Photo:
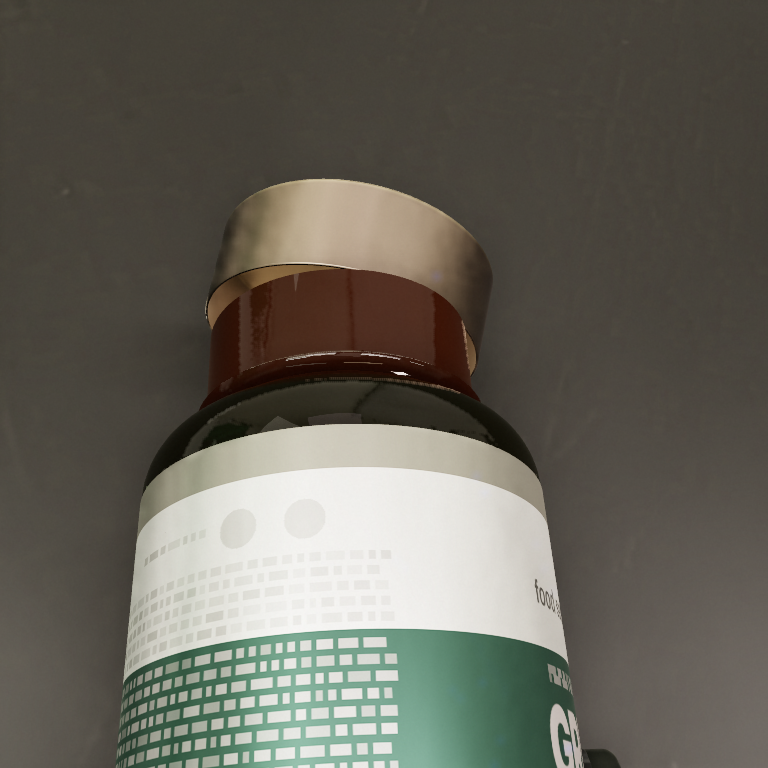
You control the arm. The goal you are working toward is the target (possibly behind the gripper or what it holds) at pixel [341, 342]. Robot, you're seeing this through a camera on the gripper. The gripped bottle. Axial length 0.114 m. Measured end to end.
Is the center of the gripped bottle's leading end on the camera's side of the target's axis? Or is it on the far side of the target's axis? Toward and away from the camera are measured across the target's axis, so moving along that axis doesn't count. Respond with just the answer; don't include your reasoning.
Camera's side

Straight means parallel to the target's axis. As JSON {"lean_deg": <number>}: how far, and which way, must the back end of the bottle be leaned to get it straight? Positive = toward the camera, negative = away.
{"lean_deg": -6}

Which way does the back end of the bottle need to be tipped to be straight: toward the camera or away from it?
The back end needs to be tipped away from the camera.
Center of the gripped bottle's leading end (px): (339, 346)
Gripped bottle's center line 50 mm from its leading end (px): (346, 625)
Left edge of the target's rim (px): (206, 312)
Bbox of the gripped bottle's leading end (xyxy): [211, 269, 465, 407]
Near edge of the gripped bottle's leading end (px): (353, 269)
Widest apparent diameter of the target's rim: 271 px
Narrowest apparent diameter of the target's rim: 127 px
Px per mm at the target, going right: 5.3
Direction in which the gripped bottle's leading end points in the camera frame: [-0.05, -0.86, 0.50]
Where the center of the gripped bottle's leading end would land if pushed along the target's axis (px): (345, 320)
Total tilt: 13°
